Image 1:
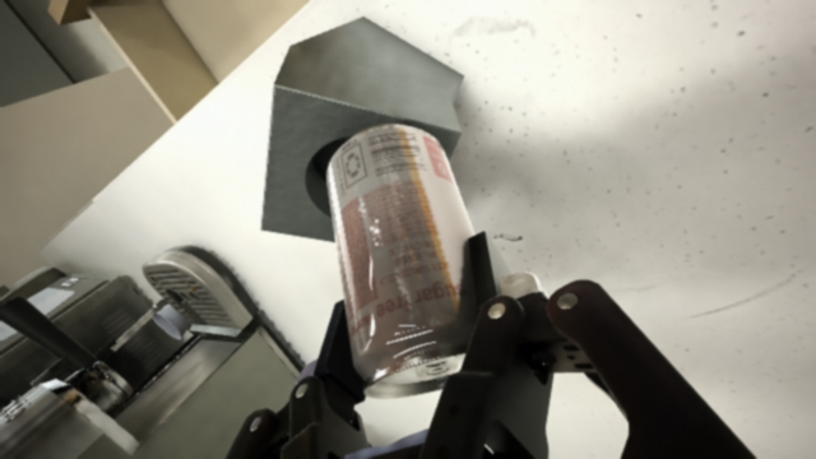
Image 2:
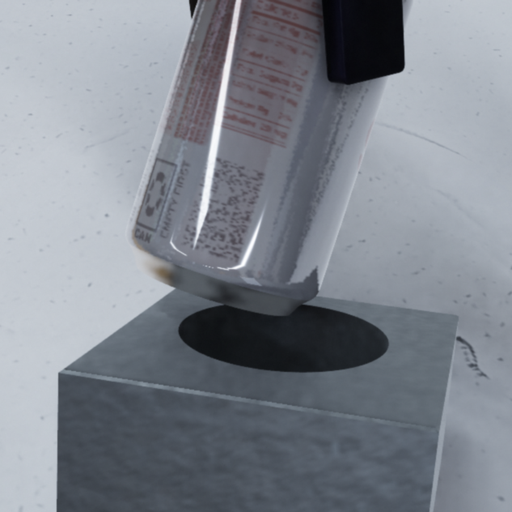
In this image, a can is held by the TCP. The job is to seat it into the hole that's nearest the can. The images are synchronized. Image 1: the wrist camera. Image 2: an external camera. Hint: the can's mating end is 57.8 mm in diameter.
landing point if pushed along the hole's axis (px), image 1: (383, 151)

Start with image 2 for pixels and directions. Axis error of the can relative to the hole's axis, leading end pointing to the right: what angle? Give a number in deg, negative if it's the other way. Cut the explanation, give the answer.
-14

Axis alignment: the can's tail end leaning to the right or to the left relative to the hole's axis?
right
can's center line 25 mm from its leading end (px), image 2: (240, 208)
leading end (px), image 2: (214, 290)
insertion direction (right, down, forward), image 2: [-0.08, 0.97, 0.24]
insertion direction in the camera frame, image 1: [-0.07, -0.68, 0.73]
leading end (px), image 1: (383, 159)
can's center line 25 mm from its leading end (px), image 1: (394, 199)
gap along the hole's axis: 8 mm

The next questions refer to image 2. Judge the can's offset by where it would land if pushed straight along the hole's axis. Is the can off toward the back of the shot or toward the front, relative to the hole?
Toward the back

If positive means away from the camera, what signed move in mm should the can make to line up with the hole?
-12 mm
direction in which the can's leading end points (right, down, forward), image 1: [-0.22, -0.82, 0.52]
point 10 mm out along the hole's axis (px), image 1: (360, 196)
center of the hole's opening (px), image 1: (361, 184)
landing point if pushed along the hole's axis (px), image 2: (212, 315)

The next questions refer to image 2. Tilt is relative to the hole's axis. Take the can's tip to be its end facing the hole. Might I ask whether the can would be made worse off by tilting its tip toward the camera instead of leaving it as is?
Yes

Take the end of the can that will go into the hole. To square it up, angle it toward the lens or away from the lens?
Away from the lens

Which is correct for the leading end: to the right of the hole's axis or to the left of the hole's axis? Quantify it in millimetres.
21 mm left
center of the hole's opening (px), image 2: (284, 333)

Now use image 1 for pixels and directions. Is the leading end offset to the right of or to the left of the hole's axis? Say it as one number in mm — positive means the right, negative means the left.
12
